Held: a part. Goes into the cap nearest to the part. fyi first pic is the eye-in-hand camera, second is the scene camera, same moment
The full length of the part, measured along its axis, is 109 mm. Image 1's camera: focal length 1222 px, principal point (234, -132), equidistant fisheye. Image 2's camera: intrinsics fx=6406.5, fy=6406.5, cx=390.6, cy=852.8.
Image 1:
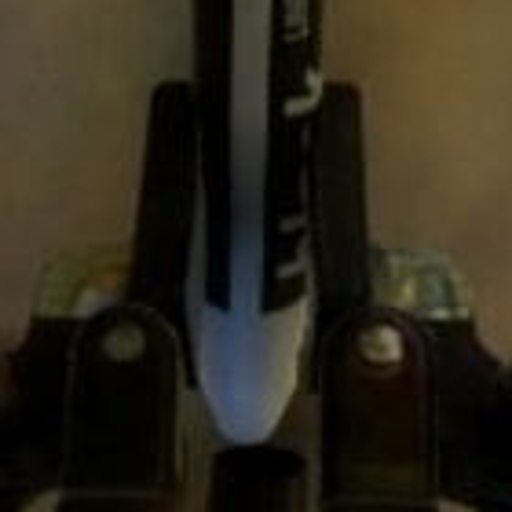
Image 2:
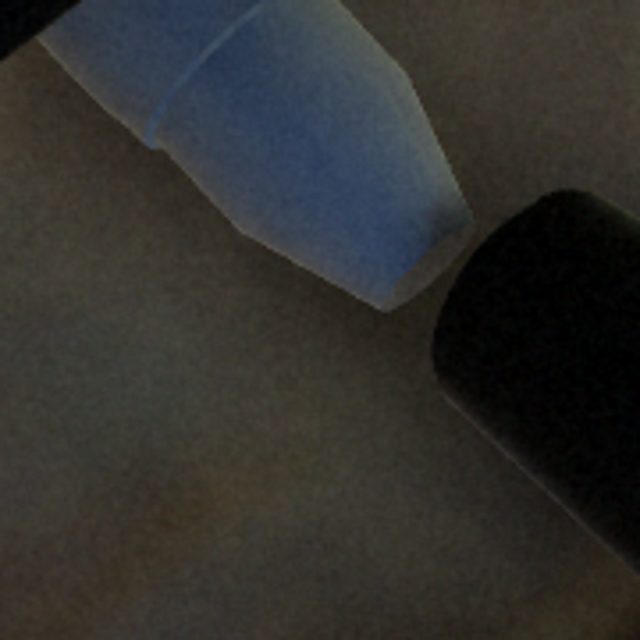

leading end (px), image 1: (247, 426)
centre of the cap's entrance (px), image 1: (259, 462)
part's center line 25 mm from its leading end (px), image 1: (250, 300)
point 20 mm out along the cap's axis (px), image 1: (266, 343)
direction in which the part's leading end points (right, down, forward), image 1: [-0.01, 0.96, 0.27]
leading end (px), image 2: (429, 267)
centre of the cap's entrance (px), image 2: (521, 295)
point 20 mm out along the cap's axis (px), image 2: (304, 132)
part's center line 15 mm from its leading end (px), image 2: (270, 95)
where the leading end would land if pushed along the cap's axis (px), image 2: (494, 317)
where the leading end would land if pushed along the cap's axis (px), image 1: (245, 460)
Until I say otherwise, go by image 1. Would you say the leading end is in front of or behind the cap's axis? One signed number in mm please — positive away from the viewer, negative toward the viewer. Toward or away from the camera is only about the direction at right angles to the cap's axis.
0.2
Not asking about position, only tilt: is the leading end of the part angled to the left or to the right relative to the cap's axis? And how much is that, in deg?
1° right
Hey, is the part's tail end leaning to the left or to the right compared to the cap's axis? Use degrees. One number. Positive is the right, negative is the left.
-1
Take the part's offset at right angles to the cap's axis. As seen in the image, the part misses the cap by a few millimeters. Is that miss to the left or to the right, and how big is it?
To the left, 2.3 mm
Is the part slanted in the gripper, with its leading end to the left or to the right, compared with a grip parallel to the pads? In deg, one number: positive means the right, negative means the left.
-1
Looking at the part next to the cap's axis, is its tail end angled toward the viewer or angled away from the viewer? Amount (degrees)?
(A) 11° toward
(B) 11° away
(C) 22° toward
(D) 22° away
C
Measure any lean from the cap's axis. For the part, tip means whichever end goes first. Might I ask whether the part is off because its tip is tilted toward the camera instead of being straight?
No
